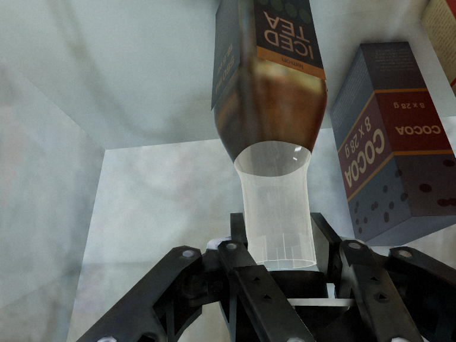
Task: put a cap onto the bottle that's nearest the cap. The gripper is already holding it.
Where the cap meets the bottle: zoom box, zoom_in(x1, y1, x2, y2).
zoom_in(200, 202, 340, 342)
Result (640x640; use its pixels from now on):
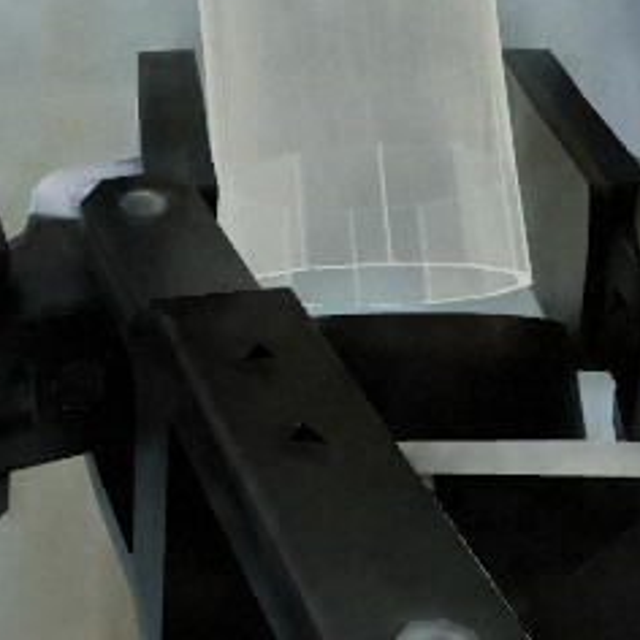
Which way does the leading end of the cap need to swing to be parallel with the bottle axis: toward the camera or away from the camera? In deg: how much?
0°
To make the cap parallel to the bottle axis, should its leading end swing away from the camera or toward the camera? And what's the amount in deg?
0°
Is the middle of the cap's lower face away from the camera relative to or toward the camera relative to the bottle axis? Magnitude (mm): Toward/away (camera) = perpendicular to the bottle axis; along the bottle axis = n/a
Hard to tell from this view: somewhere between 9.0 mm toward and 1.0 mm away. I'd look again from closer, or from another side.
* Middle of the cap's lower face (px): (377, 332)
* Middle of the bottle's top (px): (372, 288)
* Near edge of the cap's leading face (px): (375, 312)
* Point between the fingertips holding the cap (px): (336, 120)
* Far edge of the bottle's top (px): (373, 306)
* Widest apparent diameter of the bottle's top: 317 px
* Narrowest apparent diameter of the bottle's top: 41 px
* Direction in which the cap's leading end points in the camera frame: [-0.01, -0.91, 0.43]
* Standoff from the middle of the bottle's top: 4.9 mm
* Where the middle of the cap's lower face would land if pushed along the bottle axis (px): (373, 286)
